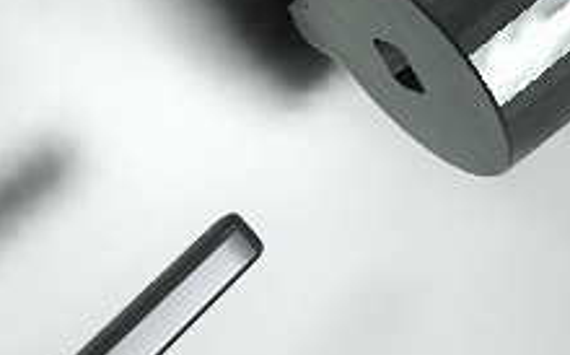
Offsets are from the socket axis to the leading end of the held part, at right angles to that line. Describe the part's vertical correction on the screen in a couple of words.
Move it up
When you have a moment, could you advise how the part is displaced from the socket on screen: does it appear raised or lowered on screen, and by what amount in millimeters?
Lowered, 5 mm
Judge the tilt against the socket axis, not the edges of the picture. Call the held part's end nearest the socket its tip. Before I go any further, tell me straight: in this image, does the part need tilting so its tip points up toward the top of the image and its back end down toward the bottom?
No
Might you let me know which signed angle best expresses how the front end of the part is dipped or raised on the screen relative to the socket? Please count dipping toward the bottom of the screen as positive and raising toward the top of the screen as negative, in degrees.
-4.6°
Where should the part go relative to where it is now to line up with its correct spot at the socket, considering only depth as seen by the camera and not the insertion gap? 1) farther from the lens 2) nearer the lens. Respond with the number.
1
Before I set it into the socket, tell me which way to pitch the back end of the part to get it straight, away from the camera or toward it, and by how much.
Away from the camera by 8.6°
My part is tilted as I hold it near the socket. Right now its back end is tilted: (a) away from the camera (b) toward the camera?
b
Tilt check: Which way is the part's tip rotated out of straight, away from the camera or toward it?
The tip is rotated 8.6° away from the camera.
